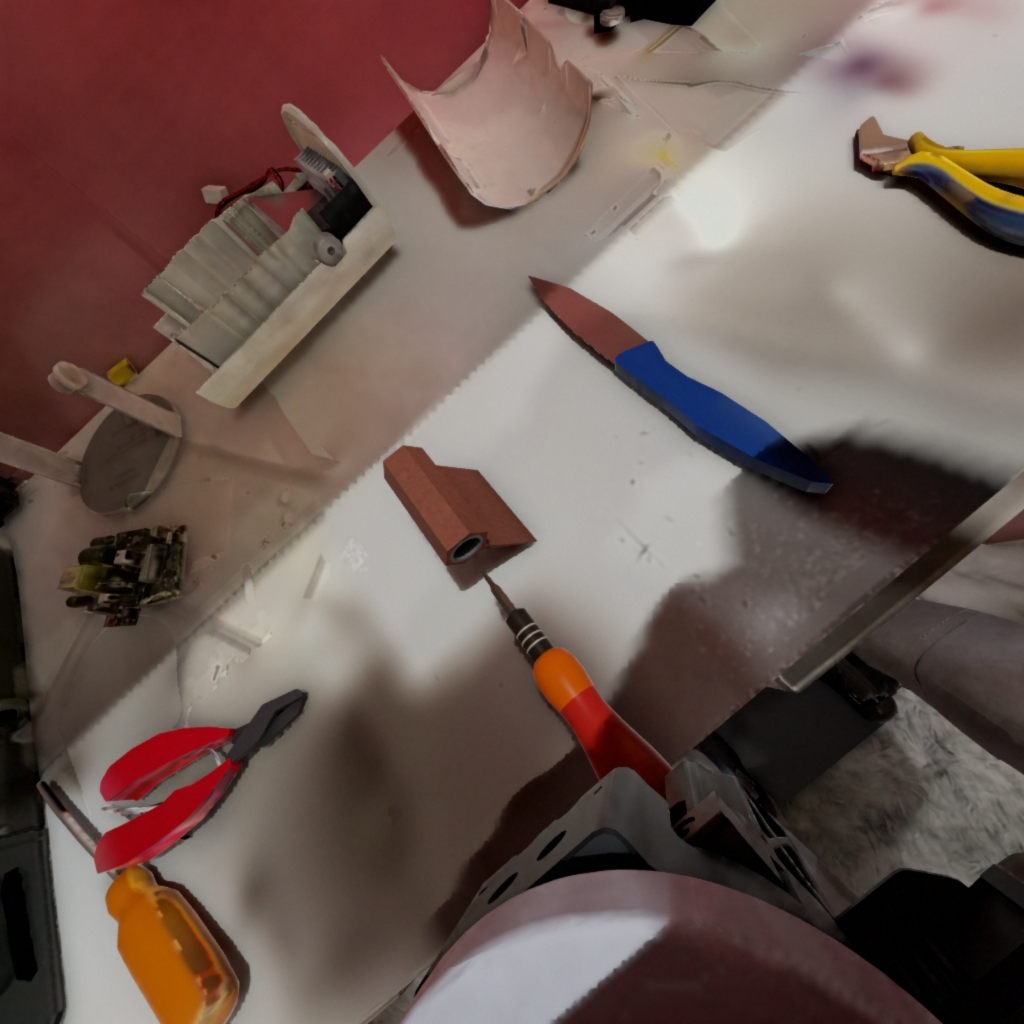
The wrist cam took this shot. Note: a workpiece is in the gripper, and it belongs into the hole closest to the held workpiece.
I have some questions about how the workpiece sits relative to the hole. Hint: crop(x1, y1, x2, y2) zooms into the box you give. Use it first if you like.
crop(420, 520, 550, 650)
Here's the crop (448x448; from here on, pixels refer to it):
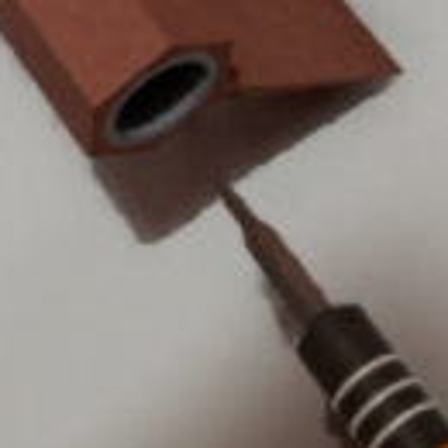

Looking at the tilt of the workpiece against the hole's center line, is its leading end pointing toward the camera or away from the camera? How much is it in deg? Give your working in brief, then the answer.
If it were straight, the workpiece would be seen about 68° from end-on
It's seen about 63° from end-on
Its rear end leans 68 - 63 = 5° toward the camera, so its leading end points away from the camera
Final answer: Away, 5°

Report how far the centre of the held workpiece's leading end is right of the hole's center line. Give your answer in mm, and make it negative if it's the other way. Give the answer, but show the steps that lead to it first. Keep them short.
Leading end at (219, 182), hole at (161, 100)
Gap along the axis ≈ 12.9 mm
Pushed straight in, it lands at (160, 102)
Its miss has a component of 2.9 px left
Scale that way ≈ 8.31 px/mm
Offset = 2.9 / 8.31 = 0.3 mm
Final answer: -0.3
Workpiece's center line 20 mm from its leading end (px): (314, 310)
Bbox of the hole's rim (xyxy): [114, 61, 208, 137]
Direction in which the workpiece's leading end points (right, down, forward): [-0.56, -0.65, 0.51]
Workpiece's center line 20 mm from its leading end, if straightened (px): (317, 315)
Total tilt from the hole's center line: 5°
